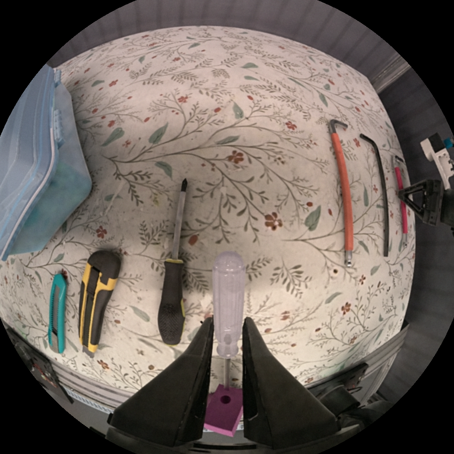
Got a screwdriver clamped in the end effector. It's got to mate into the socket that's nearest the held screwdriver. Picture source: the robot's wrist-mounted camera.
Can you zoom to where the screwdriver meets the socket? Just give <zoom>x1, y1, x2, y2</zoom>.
<zoom>170, 350, 270, 450</zoom>
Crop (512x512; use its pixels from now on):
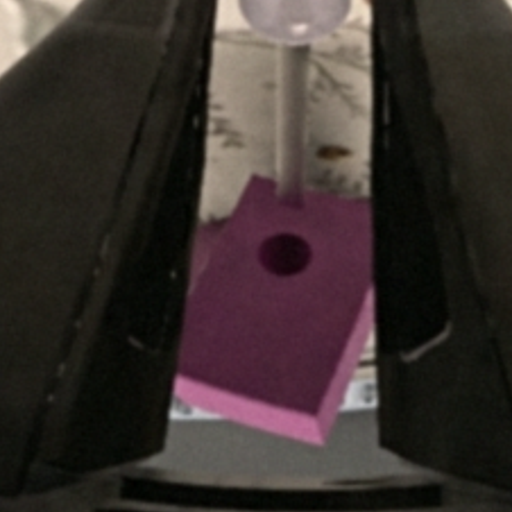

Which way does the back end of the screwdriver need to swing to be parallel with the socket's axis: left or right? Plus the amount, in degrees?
left, 3 degrees

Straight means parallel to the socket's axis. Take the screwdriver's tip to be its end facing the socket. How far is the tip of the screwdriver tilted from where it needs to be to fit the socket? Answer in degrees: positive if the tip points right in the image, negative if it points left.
-3°

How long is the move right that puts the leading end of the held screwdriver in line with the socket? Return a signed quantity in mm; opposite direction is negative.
-2.7

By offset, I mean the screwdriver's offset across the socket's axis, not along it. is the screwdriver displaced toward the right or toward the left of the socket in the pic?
toward the right

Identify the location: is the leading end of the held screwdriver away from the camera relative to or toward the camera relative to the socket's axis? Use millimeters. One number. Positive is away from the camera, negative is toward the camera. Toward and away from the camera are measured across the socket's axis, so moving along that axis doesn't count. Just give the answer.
6.9

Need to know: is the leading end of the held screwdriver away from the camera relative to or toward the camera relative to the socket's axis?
away
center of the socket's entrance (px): x=284, y=254
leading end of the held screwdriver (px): x=290, y=206
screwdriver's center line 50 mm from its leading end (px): x=293, y=84
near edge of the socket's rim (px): x=288, y=276
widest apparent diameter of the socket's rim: 55 px
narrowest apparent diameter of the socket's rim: 43 px
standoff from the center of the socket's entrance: 11.2 mm
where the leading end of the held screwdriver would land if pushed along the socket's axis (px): x=293, y=224
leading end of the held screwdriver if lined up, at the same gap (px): x=281, y=237
